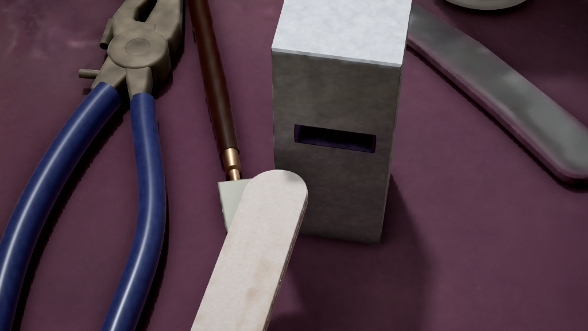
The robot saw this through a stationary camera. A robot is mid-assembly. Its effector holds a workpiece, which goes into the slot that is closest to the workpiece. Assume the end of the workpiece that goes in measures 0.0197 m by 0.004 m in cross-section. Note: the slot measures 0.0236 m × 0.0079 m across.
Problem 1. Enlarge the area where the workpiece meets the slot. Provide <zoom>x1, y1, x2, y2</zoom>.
<zoom>140, 51, 420, 331</zoom>
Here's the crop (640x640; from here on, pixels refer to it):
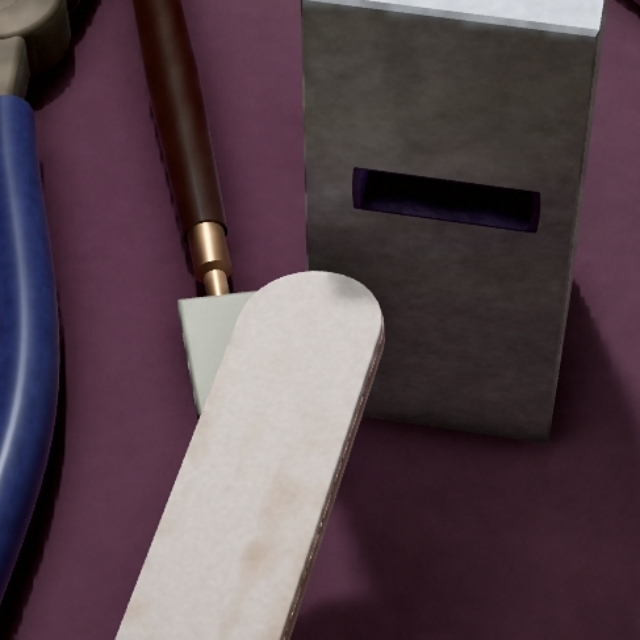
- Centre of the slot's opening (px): [445, 200]
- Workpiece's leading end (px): [329, 280]
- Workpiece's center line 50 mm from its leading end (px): [221, 585]
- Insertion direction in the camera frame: [0.18, -0.76, 0.62]
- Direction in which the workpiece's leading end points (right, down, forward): [0.25, -0.73, 0.64]
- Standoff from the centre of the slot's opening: 11.6 mm
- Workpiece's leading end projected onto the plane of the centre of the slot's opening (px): [344, 215]
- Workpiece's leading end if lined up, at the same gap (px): [432, 266]

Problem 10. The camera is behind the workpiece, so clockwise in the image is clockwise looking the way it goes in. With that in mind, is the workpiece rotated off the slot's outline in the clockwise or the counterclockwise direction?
It's rotated off in the counterclockwise direction.

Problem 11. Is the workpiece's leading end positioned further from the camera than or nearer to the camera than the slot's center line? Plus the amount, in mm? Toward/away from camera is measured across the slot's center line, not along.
Further, 7.7 mm

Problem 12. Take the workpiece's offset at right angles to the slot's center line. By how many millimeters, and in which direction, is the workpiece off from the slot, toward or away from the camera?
7.7 mm away from the camera

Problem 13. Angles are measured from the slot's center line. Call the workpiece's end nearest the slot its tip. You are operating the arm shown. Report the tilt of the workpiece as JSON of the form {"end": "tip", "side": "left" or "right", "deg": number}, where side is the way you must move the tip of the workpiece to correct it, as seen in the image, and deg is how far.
{"end": "tip", "side": "left", "deg": 5}

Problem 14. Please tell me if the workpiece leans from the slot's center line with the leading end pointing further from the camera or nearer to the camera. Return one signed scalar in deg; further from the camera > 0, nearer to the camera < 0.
1
